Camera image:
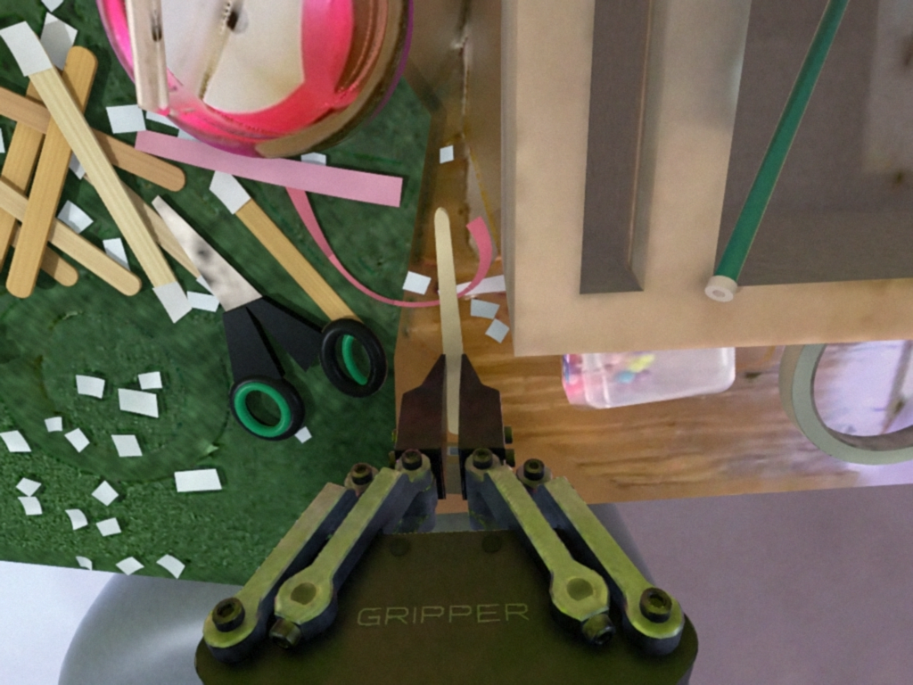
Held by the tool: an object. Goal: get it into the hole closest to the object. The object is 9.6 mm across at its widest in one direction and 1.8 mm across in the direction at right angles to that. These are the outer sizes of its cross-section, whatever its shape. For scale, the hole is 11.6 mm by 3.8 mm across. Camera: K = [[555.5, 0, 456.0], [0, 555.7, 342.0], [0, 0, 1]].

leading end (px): [460, 432]
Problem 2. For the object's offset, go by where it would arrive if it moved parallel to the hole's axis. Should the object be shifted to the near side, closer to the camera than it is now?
Yes
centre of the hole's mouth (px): [461, 451]
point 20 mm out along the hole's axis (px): [459, 429]
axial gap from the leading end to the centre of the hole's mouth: 14 mm
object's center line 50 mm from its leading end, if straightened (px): [454, 364]
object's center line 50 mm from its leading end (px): [453, 353]
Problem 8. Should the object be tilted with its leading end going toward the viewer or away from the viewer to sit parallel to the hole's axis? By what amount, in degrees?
away, 6°
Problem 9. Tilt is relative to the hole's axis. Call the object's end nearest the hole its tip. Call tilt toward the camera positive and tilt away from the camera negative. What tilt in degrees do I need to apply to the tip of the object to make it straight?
-6°
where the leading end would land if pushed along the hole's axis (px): [461, 447]
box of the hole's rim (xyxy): [448, 447, 475, 456]
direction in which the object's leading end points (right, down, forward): [0.05, 0.70, 0.72]
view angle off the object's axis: 35°
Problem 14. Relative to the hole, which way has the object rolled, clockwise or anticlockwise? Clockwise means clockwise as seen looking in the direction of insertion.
anticlockwise
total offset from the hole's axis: 2 mm
